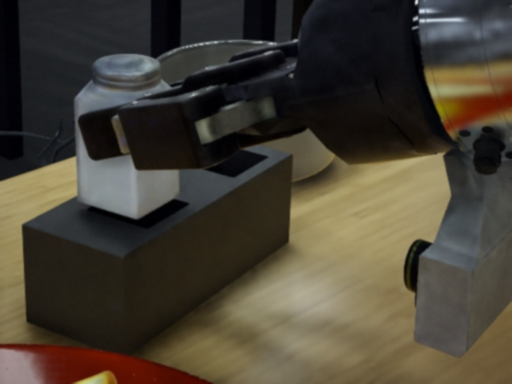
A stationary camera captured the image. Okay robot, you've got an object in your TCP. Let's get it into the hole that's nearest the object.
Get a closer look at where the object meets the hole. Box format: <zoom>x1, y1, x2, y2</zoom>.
<zoom>0, 10, 300, 310</zoom>
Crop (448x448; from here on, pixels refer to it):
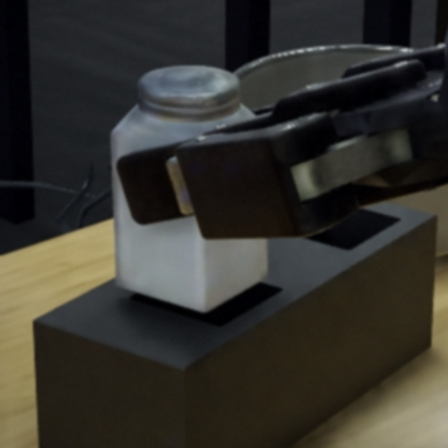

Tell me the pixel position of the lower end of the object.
(192, 281)

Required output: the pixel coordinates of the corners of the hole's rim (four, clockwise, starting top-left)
(127, 298), (194, 262), (284, 289), (220, 327)

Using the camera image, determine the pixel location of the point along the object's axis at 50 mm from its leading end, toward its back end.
(190, 132)

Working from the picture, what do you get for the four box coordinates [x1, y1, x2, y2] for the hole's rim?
[127, 262, 284, 327]

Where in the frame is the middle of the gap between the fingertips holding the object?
(168, 176)

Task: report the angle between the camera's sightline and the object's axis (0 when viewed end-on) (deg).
66°

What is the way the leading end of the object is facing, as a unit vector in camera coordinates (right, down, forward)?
[-0.03, 0.91, 0.41]

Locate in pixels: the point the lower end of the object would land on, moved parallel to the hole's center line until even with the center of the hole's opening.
(192, 295)

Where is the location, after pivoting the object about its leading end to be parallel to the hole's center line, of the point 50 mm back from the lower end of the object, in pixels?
(191, 132)

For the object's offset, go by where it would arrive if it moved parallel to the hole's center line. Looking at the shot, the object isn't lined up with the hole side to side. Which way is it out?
Left

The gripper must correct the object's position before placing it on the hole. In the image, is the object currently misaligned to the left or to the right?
To the left

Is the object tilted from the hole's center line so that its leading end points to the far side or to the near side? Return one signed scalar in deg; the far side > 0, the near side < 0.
0

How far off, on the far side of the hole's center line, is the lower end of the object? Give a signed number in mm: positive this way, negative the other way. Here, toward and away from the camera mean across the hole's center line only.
-1
